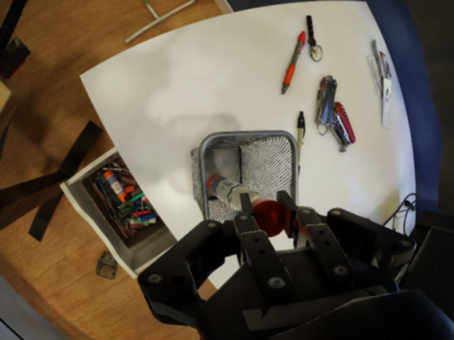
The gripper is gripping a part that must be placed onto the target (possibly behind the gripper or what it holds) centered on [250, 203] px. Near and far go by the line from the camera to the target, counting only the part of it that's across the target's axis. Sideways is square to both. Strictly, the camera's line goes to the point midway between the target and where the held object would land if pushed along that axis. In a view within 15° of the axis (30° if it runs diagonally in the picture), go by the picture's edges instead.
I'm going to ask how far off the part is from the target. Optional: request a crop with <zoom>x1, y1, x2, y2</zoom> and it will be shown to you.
<zoom>210, 150, 310, 250</zoom>
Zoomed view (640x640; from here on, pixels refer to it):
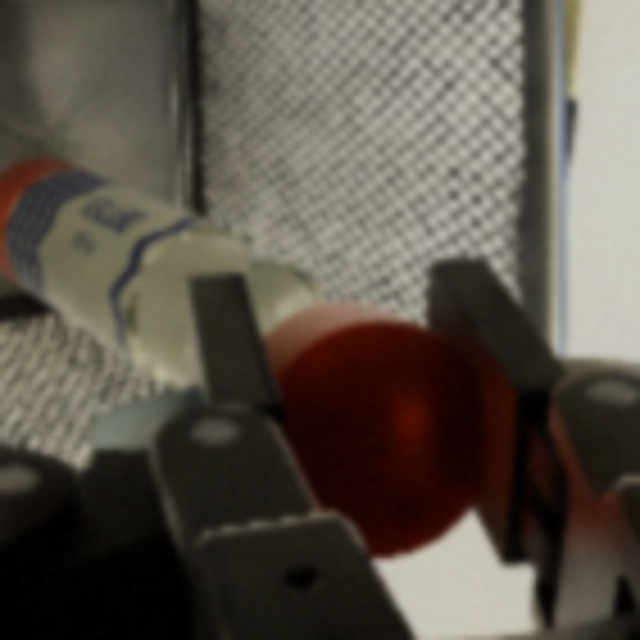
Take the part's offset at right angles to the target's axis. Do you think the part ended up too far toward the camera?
Yes
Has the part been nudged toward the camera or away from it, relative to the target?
Toward it
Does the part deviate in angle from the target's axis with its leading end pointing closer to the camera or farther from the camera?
farther
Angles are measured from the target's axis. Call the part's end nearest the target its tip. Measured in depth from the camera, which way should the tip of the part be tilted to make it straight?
Toward the camera
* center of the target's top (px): (262, 340)
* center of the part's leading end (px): (342, 408)
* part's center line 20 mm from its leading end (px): (373, 436)
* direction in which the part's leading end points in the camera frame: [-0.01, 0.04, 1.00]
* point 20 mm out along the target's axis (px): (333, 377)
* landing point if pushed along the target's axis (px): (234, 348)
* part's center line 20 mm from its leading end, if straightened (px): (433, 458)
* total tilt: 23°
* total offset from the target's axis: 5 mm
